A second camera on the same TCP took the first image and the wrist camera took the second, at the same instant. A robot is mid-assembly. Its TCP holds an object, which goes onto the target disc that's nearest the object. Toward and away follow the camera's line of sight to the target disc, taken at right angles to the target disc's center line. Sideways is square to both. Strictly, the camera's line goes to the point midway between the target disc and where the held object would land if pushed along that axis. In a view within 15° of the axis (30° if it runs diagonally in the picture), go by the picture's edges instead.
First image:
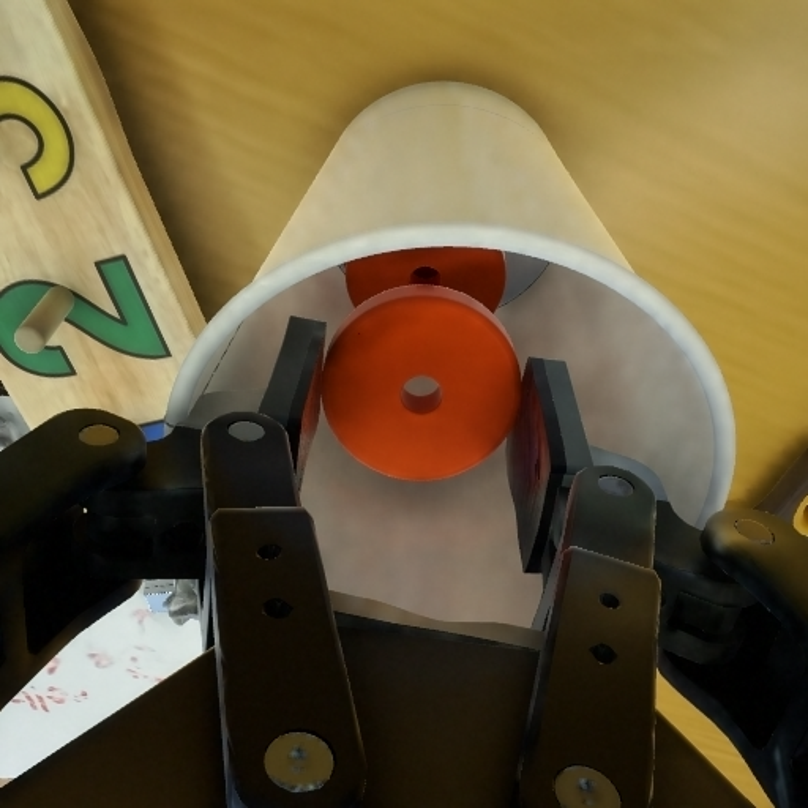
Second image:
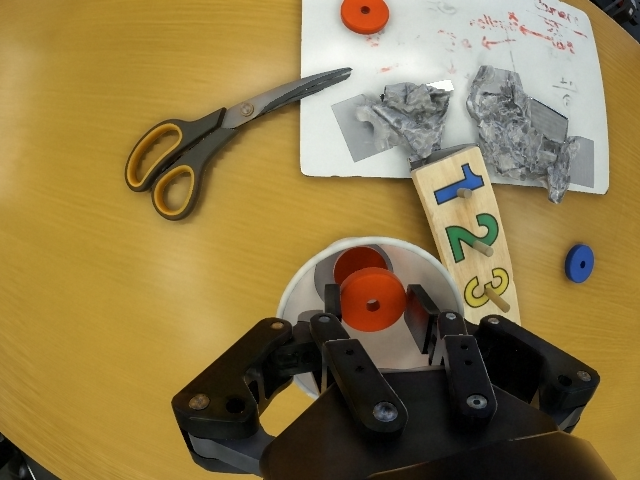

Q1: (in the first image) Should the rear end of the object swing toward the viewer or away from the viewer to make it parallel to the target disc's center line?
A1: Away
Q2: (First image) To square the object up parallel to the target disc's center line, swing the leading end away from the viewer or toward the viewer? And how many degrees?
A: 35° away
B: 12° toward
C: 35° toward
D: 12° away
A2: B
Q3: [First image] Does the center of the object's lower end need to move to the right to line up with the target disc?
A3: Yes
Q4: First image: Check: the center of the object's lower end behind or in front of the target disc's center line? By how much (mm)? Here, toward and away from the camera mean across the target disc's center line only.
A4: In front, 2 mm
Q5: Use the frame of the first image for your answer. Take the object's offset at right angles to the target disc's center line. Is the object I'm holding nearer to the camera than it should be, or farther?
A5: It's nearer than it should be.
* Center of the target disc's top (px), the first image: (425, 282)
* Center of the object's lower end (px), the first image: (420, 374)
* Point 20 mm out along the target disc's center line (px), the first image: (425, 328)
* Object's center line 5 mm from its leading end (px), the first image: (421, 385)
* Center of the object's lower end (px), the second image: (370, 296)
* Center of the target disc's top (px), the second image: (361, 274)
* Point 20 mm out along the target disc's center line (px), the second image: (364, 282)
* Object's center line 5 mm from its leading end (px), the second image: (371, 300)
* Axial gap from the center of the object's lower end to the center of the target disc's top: 40 mm
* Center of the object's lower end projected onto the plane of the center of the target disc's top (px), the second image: (362, 277)
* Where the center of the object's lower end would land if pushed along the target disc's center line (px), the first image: (422, 274)
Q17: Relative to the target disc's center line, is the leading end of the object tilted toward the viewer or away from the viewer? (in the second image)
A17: Toward
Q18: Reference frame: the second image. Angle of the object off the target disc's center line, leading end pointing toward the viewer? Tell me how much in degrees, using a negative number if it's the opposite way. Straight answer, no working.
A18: 11
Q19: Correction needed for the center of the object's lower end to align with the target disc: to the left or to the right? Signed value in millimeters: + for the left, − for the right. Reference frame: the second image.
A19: 0
